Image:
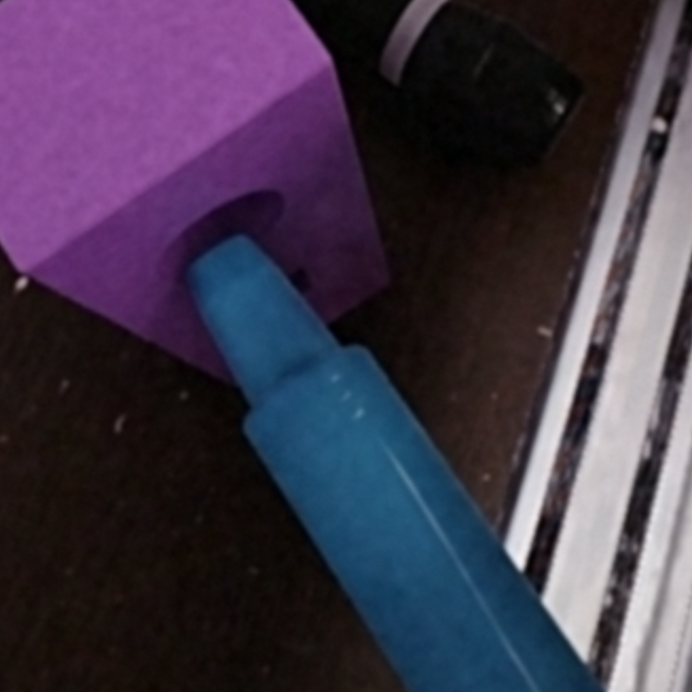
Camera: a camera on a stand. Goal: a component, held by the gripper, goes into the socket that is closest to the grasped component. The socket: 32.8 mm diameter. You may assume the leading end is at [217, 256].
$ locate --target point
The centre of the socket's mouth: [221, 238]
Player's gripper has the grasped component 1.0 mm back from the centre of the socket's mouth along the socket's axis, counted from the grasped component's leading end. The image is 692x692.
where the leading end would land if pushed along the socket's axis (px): [214, 253]
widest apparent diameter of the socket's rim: 151 px
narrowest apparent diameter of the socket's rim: 54 px
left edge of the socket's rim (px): [158, 279]
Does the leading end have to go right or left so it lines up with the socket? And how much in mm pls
right, 3 mm
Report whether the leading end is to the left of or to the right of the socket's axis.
left
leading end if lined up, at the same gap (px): [224, 241]
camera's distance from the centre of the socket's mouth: 21.4 cm
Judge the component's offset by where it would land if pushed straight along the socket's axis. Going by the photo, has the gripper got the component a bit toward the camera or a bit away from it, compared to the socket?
A bit away from the camera, 6 mm.
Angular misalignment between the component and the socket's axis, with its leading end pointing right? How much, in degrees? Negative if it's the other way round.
0
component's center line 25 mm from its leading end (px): [277, 347]
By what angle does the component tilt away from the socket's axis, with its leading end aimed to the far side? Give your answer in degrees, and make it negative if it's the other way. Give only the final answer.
1
